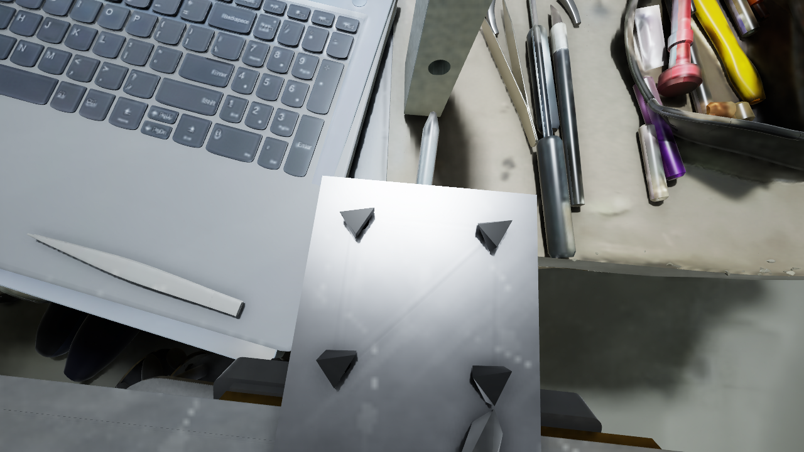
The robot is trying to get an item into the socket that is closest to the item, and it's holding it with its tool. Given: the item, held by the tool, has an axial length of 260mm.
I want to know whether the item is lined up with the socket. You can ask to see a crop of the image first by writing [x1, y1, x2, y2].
[340, 30, 480, 170]
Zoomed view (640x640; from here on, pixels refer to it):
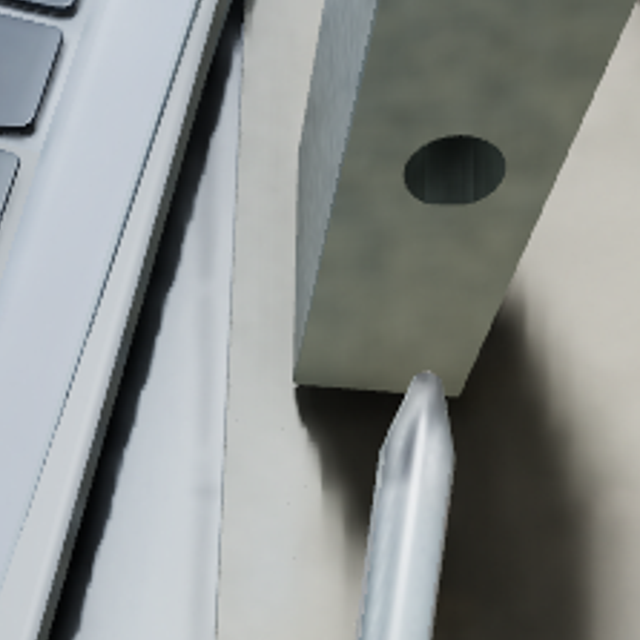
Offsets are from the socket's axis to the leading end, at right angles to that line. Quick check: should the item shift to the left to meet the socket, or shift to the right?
It should shift to the right.
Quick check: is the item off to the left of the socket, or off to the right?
It's off to the left.
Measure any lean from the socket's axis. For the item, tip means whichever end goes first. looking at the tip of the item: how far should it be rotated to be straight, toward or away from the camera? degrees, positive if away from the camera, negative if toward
+6°
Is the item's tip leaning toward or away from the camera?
It's leaning toward the camera.
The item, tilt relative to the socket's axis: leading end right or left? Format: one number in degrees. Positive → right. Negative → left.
7
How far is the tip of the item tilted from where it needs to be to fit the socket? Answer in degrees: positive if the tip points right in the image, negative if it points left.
+7°
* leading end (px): (429, 370)
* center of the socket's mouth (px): (454, 172)
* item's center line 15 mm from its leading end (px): (410, 511)
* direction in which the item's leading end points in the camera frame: [0.14, -0.99, 0.06]
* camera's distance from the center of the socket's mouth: 16.6 cm
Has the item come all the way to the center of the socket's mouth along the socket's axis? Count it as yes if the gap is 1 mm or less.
no
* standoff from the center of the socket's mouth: 23.0 mm
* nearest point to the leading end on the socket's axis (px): (454, 371)
